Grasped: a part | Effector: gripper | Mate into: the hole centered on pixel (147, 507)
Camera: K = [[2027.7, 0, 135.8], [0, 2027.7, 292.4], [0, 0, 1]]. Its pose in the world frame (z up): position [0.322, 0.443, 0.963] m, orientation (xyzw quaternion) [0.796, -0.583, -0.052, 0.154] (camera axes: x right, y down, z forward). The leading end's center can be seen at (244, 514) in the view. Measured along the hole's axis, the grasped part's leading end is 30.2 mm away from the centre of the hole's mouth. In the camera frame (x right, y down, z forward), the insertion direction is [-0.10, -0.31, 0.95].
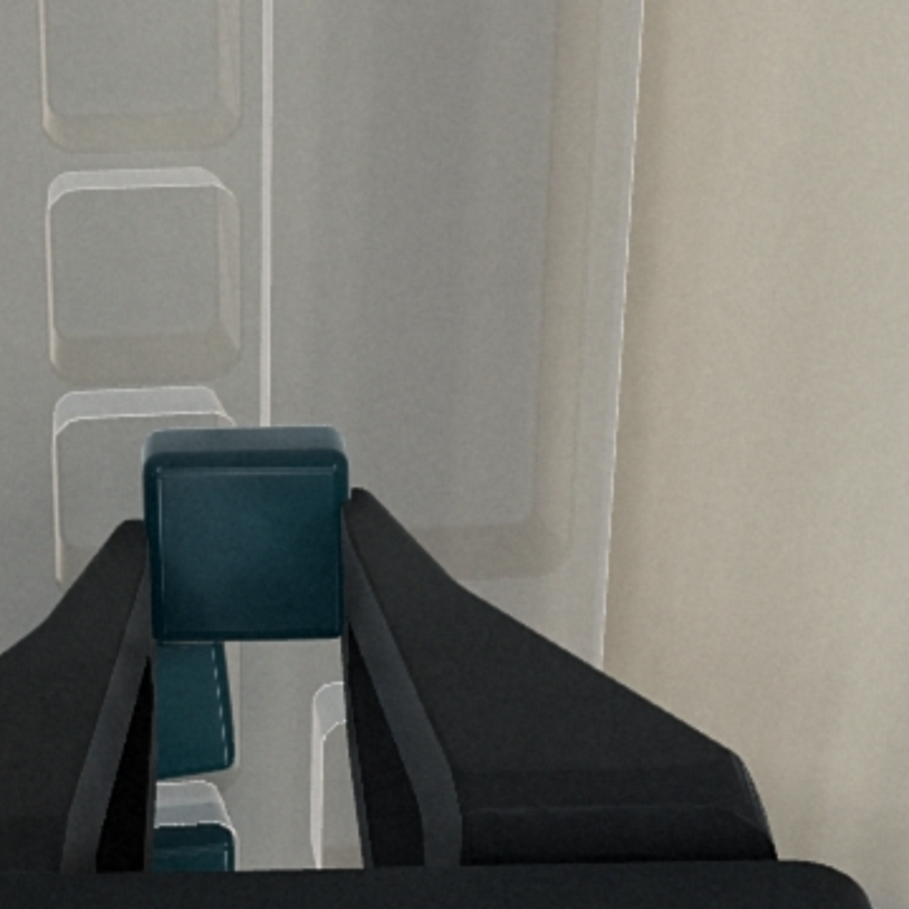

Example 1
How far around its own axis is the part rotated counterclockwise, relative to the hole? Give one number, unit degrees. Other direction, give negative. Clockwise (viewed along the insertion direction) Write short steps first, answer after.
Across its leading end, its midline runs from (146, 516) to (342, 512)
Matched to the hole, that would run from (146, 514) to (342, 514)
So it's rolled about 1° counterclockwise
Answer: 1
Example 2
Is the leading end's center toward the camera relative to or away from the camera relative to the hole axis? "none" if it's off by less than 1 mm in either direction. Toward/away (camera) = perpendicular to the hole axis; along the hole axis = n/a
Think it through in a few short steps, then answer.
Leading end at (244, 514), hole at (147, 507)
Gap along the axis ≈ 30.2 mm
Pushed straight in, it lands at (206, 408)
Its miss has a component of 77.6 px toward the camera
Scale that way ≈ 7.83 px/mm
Offset = 77.6 / 7.83 = 9.9 mm
Answer: Toward
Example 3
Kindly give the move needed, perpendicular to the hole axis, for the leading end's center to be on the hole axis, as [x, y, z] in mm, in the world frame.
[-13.8, 2.6, 0.0]
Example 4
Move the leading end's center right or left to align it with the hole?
Left
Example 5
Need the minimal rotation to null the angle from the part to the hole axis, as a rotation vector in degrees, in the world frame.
[7, 1, 0]
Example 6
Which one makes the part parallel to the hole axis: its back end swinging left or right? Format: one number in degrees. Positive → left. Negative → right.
-6
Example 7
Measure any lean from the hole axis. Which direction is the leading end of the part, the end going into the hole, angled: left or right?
right
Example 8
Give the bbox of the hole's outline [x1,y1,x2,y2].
[51, 412, 241, 601]
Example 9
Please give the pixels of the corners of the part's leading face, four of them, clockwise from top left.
(143, 424), (342, 419), (343, 602), (149, 606)
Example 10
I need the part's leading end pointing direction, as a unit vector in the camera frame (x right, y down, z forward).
[0.02, -0.29, 0.96]
